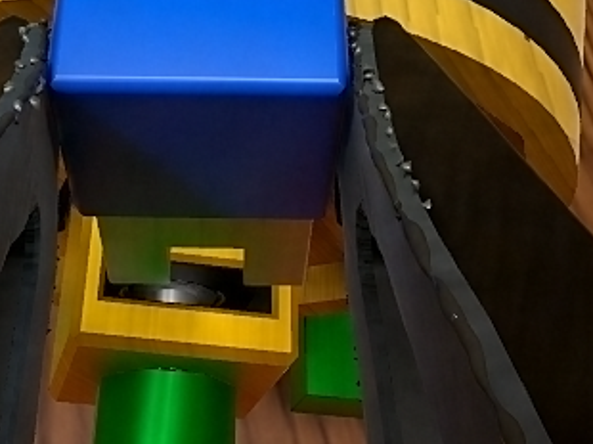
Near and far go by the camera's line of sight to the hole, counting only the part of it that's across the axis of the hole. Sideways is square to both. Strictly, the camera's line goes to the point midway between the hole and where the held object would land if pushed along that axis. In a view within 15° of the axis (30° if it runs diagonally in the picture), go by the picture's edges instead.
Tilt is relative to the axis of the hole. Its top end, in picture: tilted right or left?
left

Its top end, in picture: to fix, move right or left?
right

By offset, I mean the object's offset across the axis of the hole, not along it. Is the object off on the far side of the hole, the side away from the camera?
No
